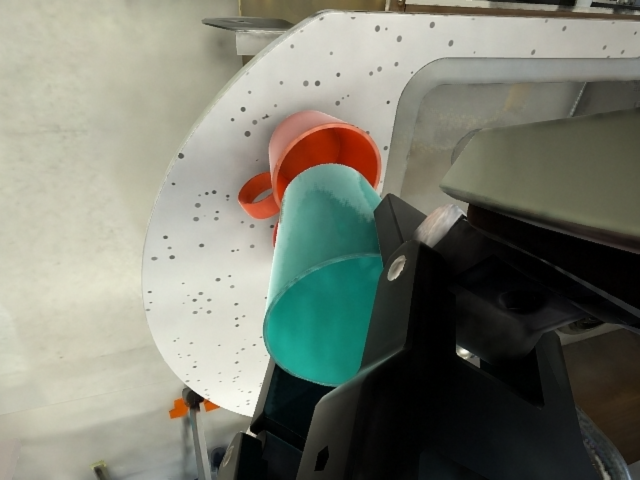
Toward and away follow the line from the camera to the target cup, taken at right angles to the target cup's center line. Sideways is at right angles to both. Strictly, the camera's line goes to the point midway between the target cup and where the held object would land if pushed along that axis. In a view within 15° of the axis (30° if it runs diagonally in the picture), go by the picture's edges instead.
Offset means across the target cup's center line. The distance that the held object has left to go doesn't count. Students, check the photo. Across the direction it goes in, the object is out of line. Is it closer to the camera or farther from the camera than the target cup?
Closer
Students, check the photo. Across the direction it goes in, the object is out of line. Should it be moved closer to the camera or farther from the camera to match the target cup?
Farther
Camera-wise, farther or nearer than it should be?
Nearer
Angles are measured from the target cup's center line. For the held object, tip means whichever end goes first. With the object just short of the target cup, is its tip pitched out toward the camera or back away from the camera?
Back away from the camera
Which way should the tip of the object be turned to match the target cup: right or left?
Left
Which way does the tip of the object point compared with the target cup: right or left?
Right
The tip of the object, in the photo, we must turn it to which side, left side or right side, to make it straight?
left
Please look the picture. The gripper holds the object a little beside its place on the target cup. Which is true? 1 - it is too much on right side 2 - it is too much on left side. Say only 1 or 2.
2
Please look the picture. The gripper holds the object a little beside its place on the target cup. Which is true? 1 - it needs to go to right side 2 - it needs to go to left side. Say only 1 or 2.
1
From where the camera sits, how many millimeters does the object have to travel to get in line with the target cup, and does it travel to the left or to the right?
7.0 mm, to the right
